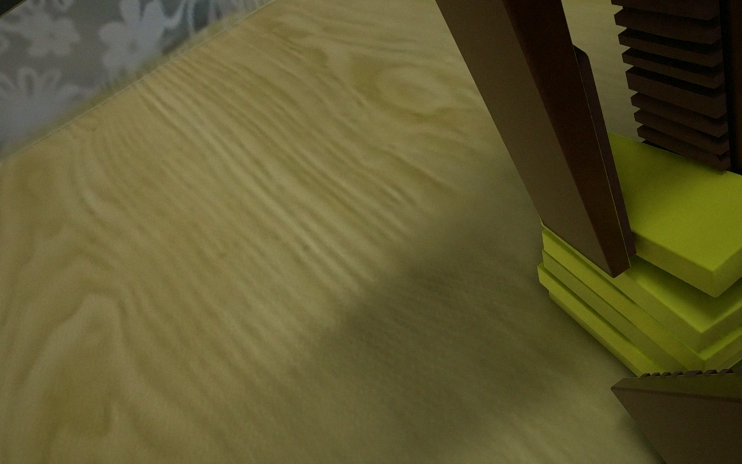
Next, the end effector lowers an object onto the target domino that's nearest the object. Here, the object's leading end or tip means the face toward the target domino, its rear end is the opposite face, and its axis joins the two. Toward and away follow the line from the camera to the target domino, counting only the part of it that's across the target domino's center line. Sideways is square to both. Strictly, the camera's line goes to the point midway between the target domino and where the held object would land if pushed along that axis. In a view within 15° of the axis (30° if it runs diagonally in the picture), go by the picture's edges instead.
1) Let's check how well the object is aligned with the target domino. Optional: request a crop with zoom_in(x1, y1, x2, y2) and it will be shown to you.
zoom_in(422, 70, 742, 390)
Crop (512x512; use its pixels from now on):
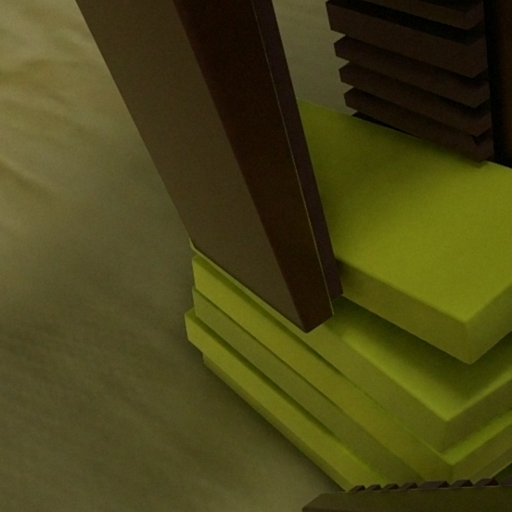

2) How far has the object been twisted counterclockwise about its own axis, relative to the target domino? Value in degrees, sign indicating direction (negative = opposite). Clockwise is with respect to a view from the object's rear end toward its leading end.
4

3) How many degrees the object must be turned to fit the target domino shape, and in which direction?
4° clockwise

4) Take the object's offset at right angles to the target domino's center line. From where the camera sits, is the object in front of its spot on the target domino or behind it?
behind

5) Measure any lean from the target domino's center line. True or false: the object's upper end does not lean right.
true

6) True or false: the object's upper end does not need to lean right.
false

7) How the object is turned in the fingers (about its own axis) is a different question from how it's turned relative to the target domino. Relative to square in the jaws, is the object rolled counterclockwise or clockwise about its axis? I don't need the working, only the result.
counterclockwise
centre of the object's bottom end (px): [358, 225]
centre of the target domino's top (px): [357, 263]
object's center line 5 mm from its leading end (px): [352, 197]
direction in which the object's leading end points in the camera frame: [0.46, 0.67, 0.58]
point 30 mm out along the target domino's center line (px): [368, 77]
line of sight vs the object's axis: 45°
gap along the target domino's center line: 6.3 mm
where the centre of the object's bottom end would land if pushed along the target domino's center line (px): [356, 258]
